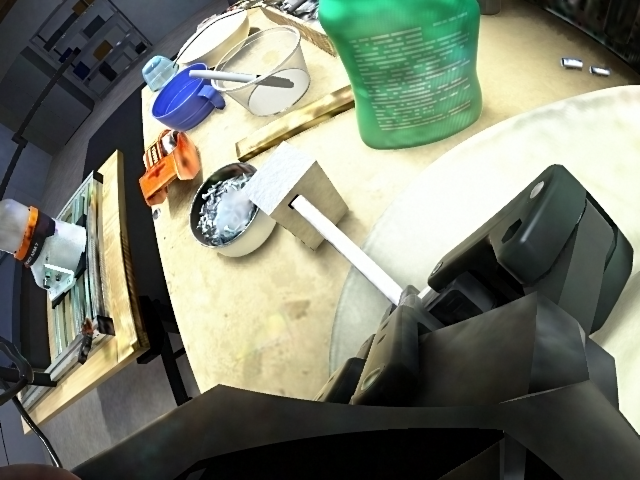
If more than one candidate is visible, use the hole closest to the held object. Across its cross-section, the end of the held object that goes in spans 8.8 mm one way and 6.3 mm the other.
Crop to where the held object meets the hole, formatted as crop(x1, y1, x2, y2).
crop(260, 160, 360, 260)
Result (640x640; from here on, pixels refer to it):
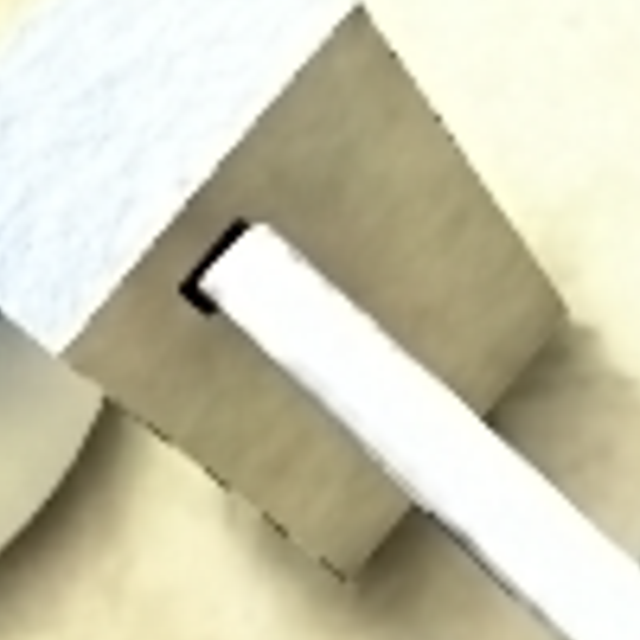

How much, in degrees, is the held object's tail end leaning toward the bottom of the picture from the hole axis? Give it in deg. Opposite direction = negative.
6

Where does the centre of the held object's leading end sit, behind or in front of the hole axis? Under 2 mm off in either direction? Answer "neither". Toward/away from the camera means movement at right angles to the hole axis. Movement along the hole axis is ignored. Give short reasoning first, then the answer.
Leading end at [239, 263], hole at [223, 267]
Gap along the axis ≈ 7.1 mm
Pushed straight in, it lands at [192, 229]
Its miss has a component of 47.1 px toward the viewer
Scale that way ≈ 6.11 px/mm
Offset = 47.1 / 6.11 = 7.7 mm
Answer: in front
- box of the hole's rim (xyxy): [176, 214, 269, 319]
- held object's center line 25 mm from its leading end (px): [403, 419]
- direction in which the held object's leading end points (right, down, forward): [-0.63, -0.62, 0.47]
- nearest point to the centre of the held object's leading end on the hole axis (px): [269, 301]
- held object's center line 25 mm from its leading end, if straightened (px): [419, 397]
